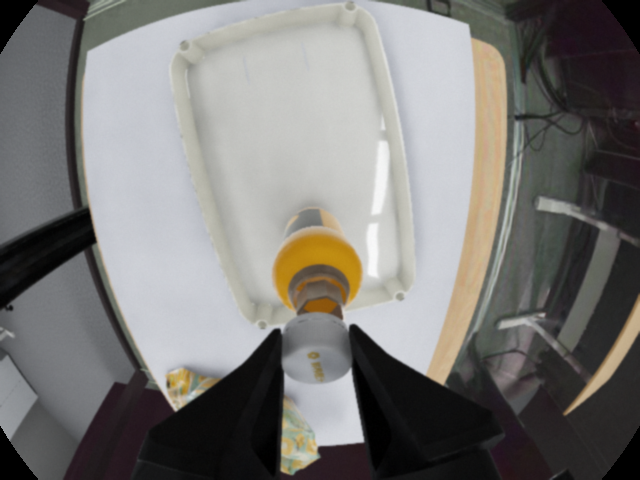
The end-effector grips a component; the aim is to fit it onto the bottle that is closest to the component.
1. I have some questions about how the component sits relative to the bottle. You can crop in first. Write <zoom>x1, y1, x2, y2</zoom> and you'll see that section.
<zoom>240, 280, 370, 410</zoom>
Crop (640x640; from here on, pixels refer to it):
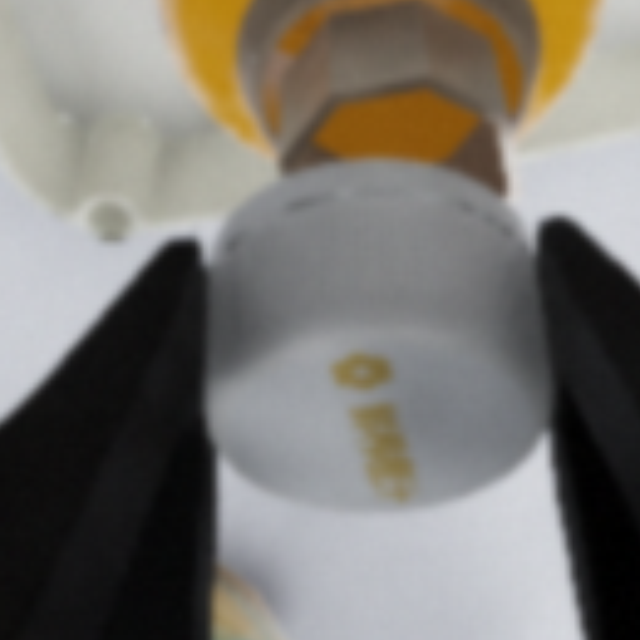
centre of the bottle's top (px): (402, 179)
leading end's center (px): (371, 271)
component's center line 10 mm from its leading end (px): (376, 352)
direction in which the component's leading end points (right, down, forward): [-0.05, -0.46, 0.88]
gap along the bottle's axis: 12 mm
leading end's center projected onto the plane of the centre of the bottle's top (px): (366, 195)
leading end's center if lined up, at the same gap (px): (410, 255)
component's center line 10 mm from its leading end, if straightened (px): (376, 343)

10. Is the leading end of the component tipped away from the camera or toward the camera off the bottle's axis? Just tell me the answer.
toward

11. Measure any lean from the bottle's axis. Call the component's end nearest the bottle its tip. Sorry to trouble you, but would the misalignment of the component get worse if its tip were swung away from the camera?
No

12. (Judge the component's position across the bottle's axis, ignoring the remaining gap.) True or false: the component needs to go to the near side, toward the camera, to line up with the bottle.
True

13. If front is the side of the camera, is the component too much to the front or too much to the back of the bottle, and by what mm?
Too much to the back, 2 mm.

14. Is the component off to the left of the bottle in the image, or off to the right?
It's off to the left.

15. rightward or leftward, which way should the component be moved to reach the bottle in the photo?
rightward
